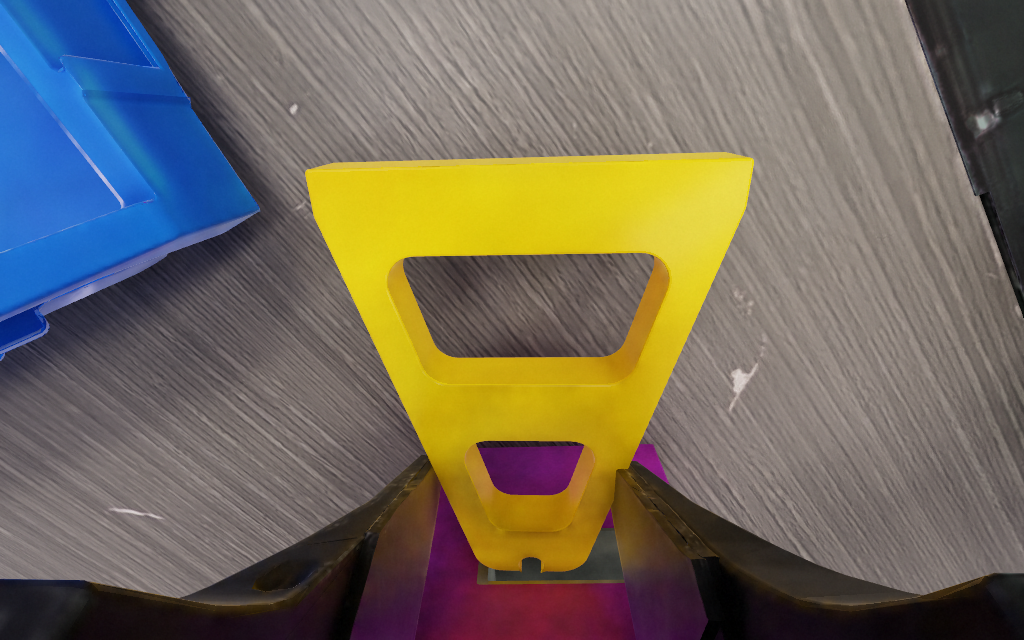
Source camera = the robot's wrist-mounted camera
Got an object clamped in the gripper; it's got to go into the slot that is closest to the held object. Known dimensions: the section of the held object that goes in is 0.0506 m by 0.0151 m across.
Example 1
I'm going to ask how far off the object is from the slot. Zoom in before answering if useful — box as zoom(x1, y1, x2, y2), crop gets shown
zoom(190, 0, 800, 610)
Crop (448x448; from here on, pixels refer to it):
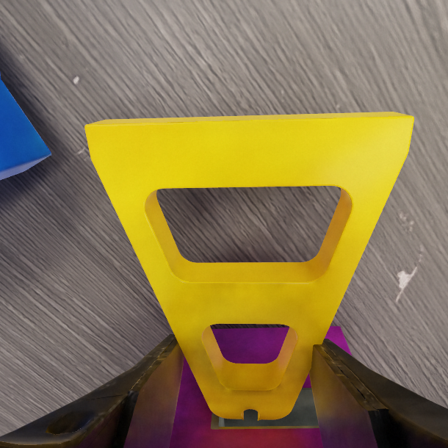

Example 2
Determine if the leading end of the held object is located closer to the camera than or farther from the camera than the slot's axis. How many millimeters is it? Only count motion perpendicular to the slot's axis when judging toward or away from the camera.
Closer, 1.1 mm

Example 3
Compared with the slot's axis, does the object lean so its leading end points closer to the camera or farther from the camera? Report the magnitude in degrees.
Farther, 1°

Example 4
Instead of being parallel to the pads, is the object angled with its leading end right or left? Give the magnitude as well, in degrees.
0°

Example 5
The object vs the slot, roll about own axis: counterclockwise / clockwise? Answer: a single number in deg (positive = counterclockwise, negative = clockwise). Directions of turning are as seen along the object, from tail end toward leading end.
-1

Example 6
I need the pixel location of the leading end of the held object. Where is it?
(250, 405)

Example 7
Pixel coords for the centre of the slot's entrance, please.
(279, 407)

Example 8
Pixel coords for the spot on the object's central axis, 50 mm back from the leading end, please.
(249, 316)

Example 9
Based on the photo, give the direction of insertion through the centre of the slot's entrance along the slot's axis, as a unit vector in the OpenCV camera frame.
[0.05, 0.92, 0.39]

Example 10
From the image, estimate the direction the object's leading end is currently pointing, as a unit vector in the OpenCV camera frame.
[0.03, 0.91, 0.41]

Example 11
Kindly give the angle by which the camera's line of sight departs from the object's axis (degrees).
39°

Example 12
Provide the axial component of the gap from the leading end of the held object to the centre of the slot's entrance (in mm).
1.8 mm

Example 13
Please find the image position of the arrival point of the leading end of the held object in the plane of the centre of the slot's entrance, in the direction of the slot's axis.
(250, 408)

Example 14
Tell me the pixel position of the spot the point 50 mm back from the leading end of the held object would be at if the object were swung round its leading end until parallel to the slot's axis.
(247, 315)
